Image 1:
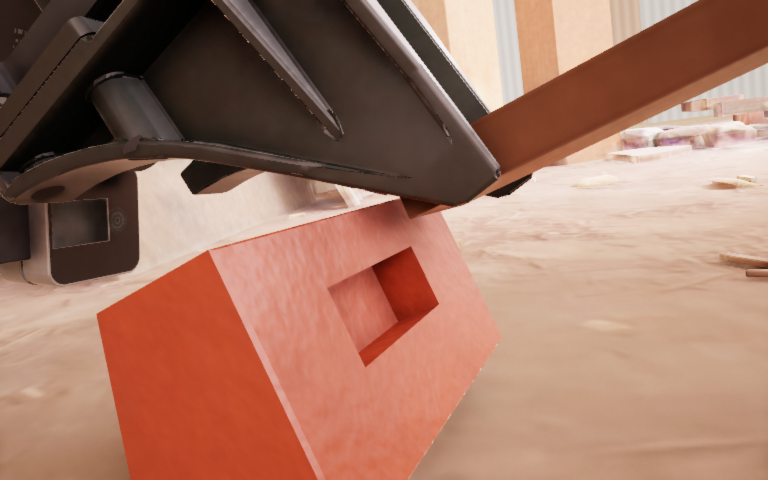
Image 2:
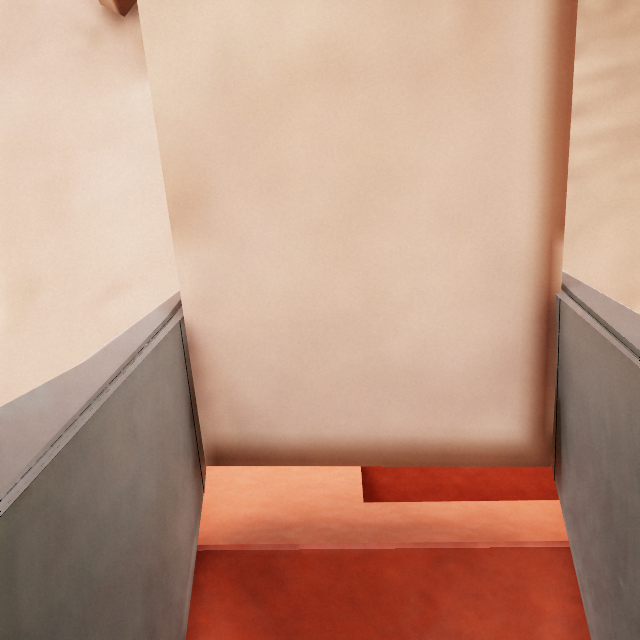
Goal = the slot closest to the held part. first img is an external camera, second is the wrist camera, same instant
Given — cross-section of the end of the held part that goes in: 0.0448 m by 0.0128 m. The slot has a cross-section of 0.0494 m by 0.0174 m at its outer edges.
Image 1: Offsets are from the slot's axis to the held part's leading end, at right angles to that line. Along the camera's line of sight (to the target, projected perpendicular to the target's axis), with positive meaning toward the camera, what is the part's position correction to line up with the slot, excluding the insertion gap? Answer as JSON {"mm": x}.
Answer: {"mm": 23}
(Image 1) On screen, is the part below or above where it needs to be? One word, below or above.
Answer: above
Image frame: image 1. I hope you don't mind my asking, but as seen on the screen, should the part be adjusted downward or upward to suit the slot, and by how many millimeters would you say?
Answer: Downward, 20 mm
